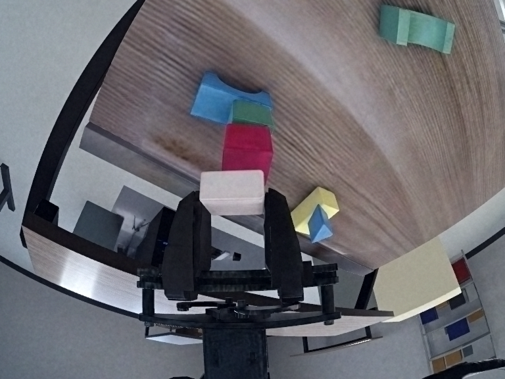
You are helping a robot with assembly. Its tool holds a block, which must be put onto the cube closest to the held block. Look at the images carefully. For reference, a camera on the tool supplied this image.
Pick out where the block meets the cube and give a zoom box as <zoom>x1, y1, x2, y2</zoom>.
<zoom>160, 80, 320, 240</zoom>
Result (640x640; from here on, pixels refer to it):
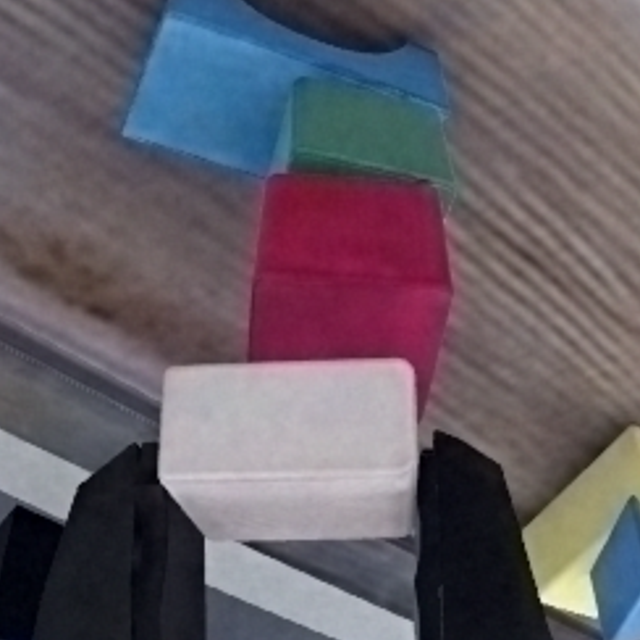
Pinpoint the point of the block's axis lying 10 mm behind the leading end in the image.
[297, 475]
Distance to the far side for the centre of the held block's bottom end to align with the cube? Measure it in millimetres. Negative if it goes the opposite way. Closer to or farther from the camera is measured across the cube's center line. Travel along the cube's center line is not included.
+8.4
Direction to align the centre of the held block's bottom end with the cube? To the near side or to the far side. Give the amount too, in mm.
far side, 8.4 mm
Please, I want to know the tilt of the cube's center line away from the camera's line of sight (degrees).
42.0°
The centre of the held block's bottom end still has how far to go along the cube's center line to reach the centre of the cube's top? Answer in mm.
18.0 mm
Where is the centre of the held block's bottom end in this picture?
[298, 403]
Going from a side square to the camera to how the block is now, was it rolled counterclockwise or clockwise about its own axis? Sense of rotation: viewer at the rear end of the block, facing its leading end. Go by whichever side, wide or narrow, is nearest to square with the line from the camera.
counterclockwise
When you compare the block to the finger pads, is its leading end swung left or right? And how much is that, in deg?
right, 1.3°
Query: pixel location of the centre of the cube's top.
[343, 360]
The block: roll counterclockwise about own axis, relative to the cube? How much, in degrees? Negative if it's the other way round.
+10.2
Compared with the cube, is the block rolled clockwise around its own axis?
no
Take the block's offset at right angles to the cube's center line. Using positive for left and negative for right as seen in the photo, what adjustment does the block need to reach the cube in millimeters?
-6.5 mm
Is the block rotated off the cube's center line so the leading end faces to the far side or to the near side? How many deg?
near side, 23.3°
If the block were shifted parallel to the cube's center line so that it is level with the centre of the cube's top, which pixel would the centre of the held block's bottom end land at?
[300, 317]
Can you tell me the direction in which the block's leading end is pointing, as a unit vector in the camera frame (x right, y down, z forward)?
[-0.02, -0.94, 0.34]
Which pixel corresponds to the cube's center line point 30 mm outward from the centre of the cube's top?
[348, 513]
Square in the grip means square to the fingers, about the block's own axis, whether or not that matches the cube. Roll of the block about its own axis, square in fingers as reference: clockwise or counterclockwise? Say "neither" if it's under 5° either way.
neither
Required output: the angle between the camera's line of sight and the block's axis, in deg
67.9°
